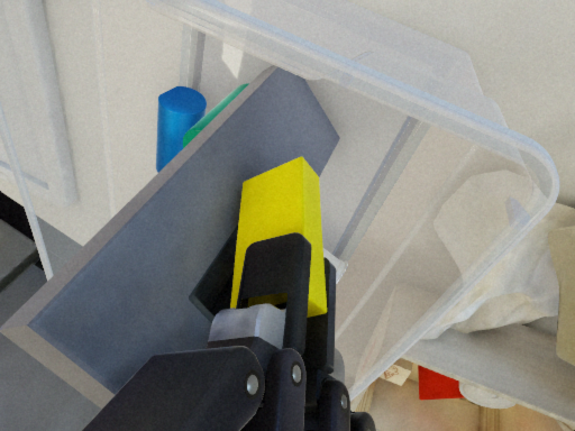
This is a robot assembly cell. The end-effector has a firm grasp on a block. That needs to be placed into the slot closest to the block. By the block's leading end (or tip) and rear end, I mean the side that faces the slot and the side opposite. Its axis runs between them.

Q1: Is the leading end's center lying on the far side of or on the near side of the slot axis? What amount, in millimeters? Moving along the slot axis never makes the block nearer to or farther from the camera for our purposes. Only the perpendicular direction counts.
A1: 7.0 mm to the near side
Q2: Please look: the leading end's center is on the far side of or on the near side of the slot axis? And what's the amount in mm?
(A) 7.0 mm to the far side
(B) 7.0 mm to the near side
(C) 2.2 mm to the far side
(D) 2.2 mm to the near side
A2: B
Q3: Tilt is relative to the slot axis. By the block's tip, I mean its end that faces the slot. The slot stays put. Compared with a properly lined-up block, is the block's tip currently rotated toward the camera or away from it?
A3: The tip is rotated 12° toward the camera.
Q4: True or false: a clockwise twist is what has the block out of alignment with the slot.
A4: False
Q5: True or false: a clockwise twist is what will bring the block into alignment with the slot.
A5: True
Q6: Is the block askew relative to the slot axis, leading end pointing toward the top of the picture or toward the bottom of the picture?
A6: down
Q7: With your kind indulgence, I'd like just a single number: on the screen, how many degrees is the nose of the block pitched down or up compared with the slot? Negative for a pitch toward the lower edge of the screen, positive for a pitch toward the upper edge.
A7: -4°
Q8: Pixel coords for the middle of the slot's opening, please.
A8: [248, 249]
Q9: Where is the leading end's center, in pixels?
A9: [247, 250]
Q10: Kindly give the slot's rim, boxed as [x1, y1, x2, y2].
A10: [192, 185, 289, 329]
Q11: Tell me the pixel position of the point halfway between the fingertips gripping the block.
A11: [291, 255]
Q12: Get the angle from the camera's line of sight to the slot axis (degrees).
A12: 46
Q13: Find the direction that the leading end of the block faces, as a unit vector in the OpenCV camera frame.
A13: [-0.85, 0.32, 0.42]
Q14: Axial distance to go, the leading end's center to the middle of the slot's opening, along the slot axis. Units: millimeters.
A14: 6.1 mm
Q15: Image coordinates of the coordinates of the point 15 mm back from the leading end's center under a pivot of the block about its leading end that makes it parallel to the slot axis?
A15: [276, 242]
